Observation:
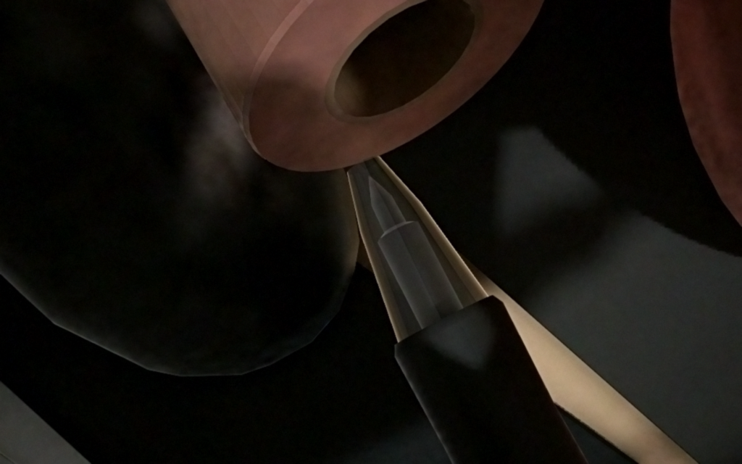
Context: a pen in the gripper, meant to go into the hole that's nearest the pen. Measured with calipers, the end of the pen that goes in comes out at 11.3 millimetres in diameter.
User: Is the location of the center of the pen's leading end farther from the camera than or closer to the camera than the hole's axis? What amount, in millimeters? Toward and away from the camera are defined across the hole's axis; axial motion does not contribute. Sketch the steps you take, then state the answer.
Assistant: Leading end at (363, 165), hole at (405, 61)
Gap along the axis ≈ 4.9 mm
Pushed straight in, it lands at (339, 128)
Its miss has a component of 16.7 px farther from the camera
Scale that way ≈ 4.9 px/mm
Offset = 16.7 / 4.9 = 3.4 mm
=> 3.4 mm farther
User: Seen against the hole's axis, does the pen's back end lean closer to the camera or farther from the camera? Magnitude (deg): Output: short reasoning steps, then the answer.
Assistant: If it were straight, the pen would be seen about 66° from end-on
It's seen about 75° from end-on
Its back end leans 75 - 66 = 9° farther from the camera, so its leading end points closer to the camera
=> 9 degrees farther
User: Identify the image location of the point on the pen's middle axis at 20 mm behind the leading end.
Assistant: (458, 349)
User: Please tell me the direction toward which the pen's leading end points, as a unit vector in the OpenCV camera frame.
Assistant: [-0.44, -0.88, 0.18]
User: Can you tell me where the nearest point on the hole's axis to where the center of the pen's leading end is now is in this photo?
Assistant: (432, 99)
